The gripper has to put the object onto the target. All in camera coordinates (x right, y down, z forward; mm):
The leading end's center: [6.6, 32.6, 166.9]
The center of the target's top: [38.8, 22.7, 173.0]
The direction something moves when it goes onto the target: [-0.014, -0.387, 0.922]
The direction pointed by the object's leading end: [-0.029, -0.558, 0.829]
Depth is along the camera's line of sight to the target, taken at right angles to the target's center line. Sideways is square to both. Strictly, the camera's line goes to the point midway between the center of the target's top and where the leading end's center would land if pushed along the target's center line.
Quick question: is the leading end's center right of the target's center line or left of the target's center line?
left
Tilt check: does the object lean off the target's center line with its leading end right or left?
right
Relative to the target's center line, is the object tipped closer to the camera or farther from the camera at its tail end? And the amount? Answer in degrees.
farther, 11°
